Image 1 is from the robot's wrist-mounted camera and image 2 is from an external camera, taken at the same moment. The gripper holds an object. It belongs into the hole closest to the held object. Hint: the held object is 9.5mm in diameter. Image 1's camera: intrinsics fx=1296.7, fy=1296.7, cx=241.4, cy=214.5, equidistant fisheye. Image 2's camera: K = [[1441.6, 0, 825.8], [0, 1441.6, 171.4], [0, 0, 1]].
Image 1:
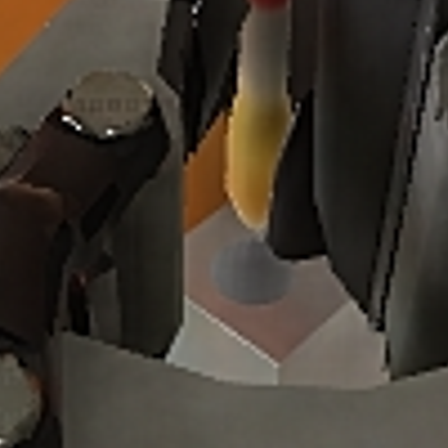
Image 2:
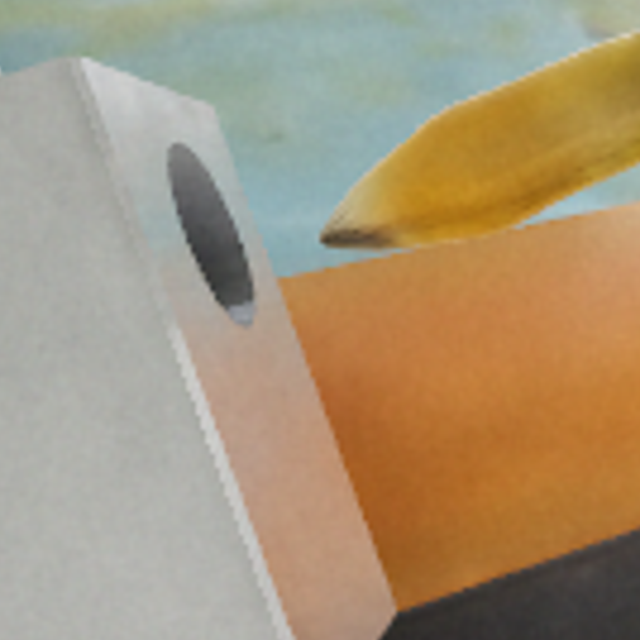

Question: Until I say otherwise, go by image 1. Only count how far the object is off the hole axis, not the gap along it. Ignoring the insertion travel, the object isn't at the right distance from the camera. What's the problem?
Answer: It's too far from the camera.
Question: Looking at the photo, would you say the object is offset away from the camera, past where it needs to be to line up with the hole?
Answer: Yes
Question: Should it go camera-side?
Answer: Yes.
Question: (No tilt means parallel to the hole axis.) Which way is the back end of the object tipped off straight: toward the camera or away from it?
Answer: The back end is tipped toward the camera.
